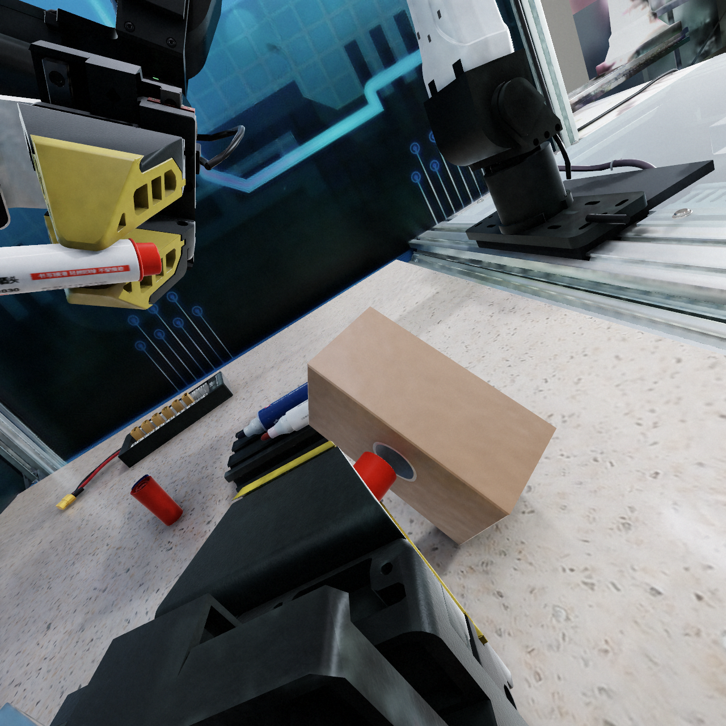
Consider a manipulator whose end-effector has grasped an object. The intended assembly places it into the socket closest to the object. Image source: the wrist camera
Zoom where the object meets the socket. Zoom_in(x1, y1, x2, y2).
zoom_in(340, 420, 440, 520)
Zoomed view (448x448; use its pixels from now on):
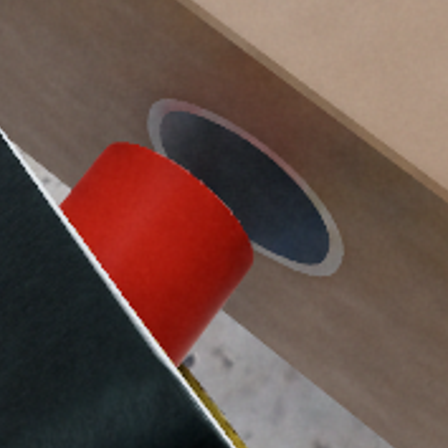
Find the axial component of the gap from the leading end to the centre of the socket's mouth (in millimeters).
6.1
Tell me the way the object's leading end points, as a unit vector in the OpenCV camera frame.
[0.60, -0.62, 0.50]
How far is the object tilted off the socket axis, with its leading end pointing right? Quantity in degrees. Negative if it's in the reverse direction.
-1
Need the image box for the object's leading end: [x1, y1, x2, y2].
[104, 140, 255, 271]
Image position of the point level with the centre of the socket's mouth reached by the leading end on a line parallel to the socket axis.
(220, 153)
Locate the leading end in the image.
(178, 206)
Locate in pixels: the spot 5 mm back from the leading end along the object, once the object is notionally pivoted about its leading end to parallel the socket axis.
(142, 251)
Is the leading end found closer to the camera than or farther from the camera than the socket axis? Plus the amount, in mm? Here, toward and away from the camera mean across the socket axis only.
2.8 mm closer
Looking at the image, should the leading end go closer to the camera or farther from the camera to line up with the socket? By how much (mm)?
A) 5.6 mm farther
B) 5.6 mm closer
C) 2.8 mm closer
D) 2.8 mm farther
D
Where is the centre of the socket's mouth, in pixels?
(242, 188)
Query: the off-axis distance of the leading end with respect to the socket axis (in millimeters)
4.3
